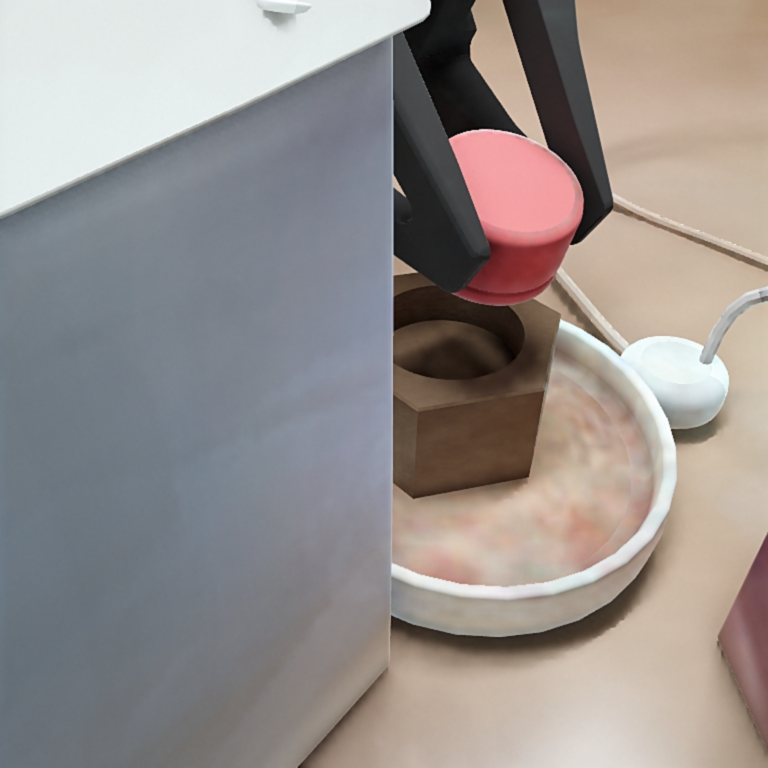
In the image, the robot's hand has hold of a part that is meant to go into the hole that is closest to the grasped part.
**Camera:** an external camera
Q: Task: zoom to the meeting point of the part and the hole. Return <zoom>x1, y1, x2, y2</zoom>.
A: <zoom>280, 20, 680, 420</zoom>
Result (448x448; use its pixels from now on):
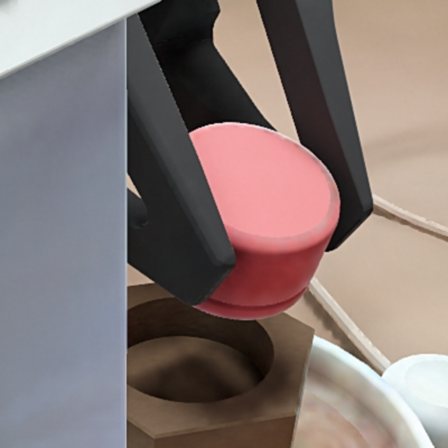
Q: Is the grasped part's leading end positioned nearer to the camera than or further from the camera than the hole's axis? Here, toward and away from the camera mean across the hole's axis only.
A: nearer
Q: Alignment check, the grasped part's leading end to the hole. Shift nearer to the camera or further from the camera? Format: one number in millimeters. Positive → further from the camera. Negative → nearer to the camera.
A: 3.4
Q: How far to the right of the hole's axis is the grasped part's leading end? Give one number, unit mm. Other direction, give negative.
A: 5.8
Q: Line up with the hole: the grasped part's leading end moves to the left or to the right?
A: left
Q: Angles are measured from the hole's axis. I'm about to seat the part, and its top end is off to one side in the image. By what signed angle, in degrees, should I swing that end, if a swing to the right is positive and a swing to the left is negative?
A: -12°
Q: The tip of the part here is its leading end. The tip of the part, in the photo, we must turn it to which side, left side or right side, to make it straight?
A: right
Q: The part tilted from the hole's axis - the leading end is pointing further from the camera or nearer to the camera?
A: further
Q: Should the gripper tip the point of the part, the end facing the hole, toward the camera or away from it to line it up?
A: Toward the camera
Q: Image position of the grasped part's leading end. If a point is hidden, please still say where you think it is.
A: [226, 252]
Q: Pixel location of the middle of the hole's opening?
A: [188, 346]
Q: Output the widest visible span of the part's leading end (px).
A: 175 px
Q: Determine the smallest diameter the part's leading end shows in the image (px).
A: 122 px
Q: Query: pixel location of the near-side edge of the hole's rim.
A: [181, 402]
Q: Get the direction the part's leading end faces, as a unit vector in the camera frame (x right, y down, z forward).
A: [-0.19, 0.56, 0.81]
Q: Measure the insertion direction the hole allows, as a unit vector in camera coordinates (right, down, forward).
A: [-0.01, 0.75, 0.66]
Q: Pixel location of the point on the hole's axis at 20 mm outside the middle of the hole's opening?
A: [194, 263]
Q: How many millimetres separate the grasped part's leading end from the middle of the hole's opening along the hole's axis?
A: 25.2 mm
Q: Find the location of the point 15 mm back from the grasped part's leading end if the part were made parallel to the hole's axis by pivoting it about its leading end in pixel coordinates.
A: [234, 179]
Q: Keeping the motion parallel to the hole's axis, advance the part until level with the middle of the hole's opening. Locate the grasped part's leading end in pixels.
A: [215, 359]
